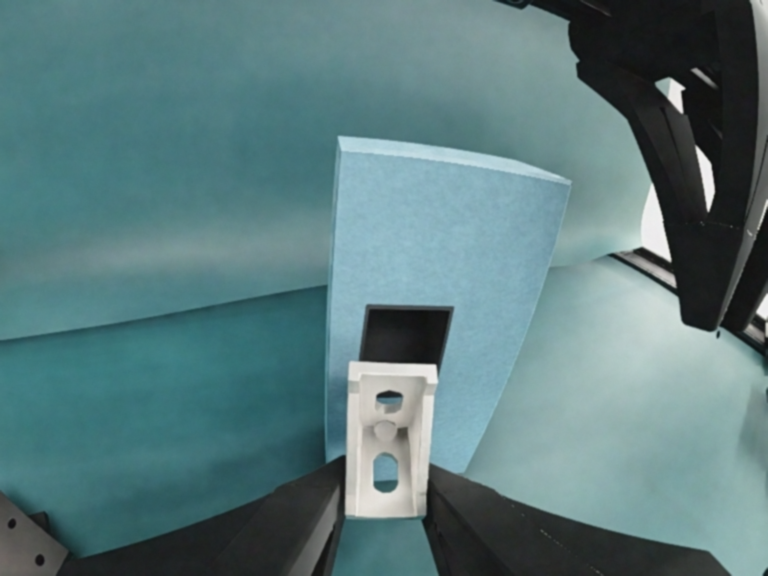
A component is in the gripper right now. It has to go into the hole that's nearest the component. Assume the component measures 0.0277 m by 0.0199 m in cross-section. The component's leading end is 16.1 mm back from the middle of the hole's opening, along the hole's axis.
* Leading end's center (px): (387, 396)
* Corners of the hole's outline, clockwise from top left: (366, 308), (452, 310), (430, 393), (358, 395)
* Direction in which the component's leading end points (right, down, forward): [0.00, -0.65, 0.76]
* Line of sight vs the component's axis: 59 deg
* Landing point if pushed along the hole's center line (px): (379, 355)
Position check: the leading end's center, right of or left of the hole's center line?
Left
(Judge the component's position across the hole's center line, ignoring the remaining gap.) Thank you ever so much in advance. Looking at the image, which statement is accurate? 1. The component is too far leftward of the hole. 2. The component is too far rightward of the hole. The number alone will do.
1
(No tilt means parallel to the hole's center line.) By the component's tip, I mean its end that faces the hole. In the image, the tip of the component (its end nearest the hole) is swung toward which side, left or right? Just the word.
right
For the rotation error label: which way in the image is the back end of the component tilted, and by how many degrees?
Left, 10°
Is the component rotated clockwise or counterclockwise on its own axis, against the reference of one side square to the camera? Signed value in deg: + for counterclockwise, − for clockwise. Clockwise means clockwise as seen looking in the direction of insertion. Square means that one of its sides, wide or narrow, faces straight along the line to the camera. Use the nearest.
-5
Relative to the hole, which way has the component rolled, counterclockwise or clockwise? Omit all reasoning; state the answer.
Counterclockwise
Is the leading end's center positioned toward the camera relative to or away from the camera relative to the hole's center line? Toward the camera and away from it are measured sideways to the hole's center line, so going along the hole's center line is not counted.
Toward
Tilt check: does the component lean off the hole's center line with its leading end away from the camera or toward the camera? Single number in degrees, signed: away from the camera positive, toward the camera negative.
-10
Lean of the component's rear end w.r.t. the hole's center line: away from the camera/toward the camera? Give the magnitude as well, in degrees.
Away, 10 deg
